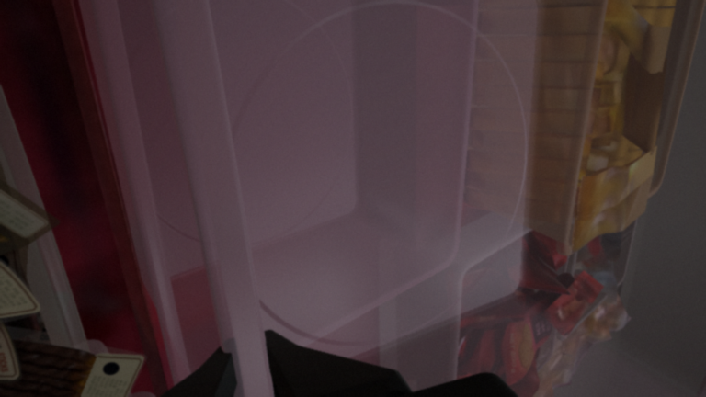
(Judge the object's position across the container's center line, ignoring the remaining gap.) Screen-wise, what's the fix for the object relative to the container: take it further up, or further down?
Take it further up on the screen.

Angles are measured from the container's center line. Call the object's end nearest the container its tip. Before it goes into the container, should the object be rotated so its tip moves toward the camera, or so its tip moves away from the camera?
It should be rotated so its tip moves toward the camera.

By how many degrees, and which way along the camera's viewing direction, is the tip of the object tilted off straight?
14° away from the camera

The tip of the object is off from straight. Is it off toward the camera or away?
away

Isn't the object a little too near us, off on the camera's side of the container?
No

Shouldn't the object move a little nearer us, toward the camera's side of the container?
Yes

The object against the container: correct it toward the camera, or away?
toward the camera
